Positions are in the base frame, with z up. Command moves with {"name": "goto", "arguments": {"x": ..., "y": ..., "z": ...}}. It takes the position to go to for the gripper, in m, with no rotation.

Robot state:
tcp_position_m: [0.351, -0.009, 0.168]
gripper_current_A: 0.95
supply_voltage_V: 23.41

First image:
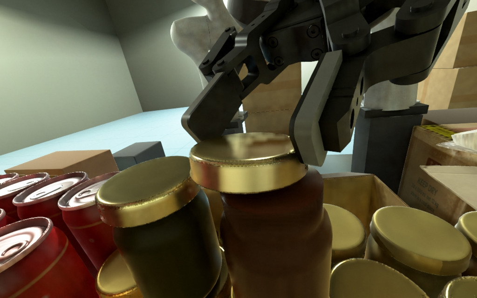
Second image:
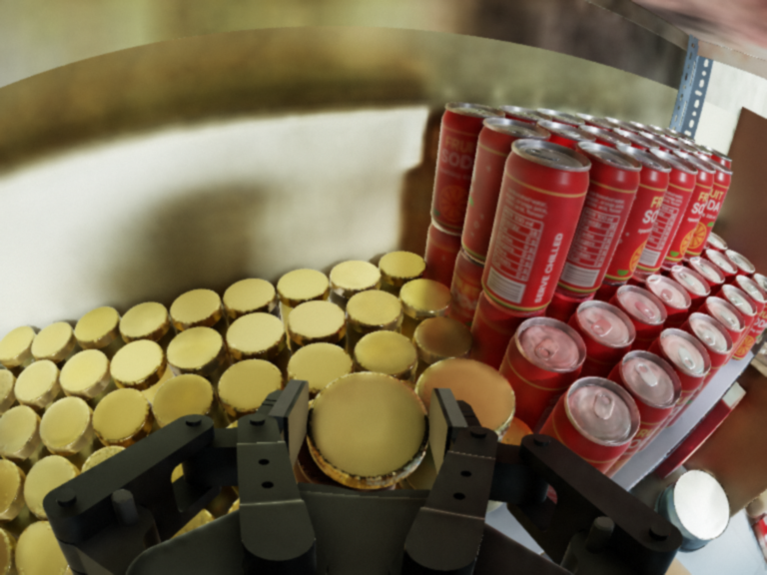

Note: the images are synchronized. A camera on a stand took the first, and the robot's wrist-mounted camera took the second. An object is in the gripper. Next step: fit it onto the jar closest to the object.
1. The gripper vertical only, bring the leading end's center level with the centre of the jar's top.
{"name": "goto", "arguments": {"x": 0.351, "y": -0.009, "z": 0.163}}
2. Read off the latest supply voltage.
23.41 V
